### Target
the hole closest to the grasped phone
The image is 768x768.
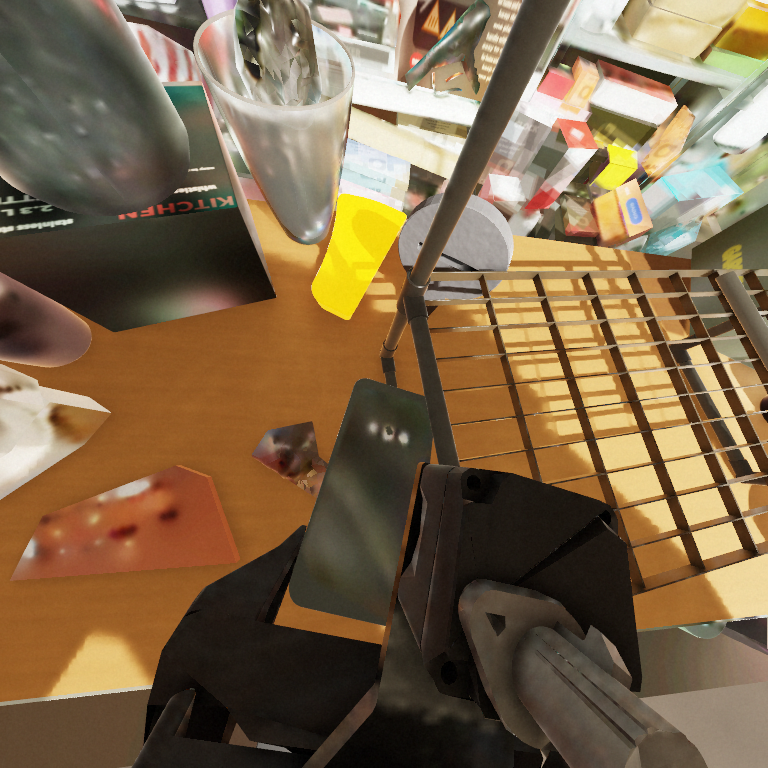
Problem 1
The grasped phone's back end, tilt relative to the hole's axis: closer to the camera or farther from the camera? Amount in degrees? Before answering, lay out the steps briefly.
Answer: If it were straight, the grasped phone would be seen about 72° from end-on
It's seen about 57° from end-on
Its back end leans 72 - 57 = 15° closer to the camera, so its leading end points farther from the camera
Answer: closer, 15 degrees

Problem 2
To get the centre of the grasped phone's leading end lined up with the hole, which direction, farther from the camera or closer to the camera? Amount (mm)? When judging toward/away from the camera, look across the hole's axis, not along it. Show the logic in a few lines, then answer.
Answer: Leading end at (396, 389), hole at (449, 260)
Gap along the axis ≈ 150.8 mm
Pushed straight in, it lands at (452, 261)
Its miss has a component of 0.3 px closer to the camera
Scale that way ≈ 0.8 px/mm
Offset = 0.3 / 0.8 = 0.4 mm
Answer: farther, 0.4 mm

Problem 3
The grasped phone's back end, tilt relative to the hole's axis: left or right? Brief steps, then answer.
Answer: Leading end at (396, 389)
50 mm back along its center line: (384, 445)
If it were straight, that would be at (372, 445)
The difference has a component of 10.5 px right
At about 1.31 px/mm, that's 10.5 / 1.31 = 8.0 mm
Its back end leans asin(8.0 / 50) = 9° that way, so its leading end points left
Answer: right

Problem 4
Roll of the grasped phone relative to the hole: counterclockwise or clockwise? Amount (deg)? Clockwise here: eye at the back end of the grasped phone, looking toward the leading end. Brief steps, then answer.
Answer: Across its leading end, its midline runs from (362, 379) to (430, 400)
Matched to the hole, that would run from (362, 378) to (430, 400)
So it's rolled about 0°
Answer: 0 degrees
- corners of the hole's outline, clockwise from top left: (419, 241), (482, 272), (477, 278), (416, 249)
